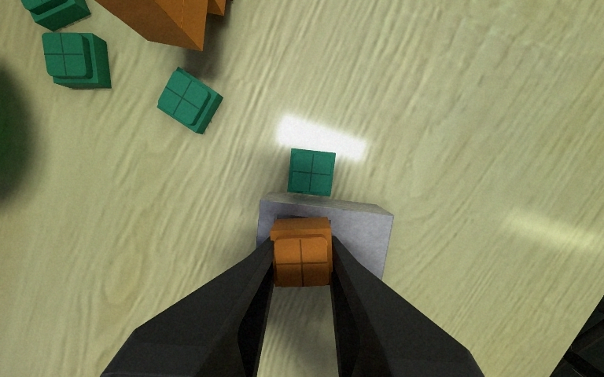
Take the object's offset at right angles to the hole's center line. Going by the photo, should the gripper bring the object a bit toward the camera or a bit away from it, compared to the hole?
A bit away from the camera, 2 mm.
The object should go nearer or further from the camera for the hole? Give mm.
Further, 2 mm.
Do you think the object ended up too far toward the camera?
Yes
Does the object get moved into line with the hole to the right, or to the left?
left
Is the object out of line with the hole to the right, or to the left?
right
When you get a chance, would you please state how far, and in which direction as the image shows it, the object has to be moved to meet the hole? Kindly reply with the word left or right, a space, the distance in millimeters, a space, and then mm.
left 2 mm
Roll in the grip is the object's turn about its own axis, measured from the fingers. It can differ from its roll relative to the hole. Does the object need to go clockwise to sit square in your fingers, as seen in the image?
Yes
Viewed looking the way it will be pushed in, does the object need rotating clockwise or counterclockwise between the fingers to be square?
clockwise
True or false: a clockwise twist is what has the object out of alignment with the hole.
False
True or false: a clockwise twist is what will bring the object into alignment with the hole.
True
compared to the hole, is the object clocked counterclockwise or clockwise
counterclockwise
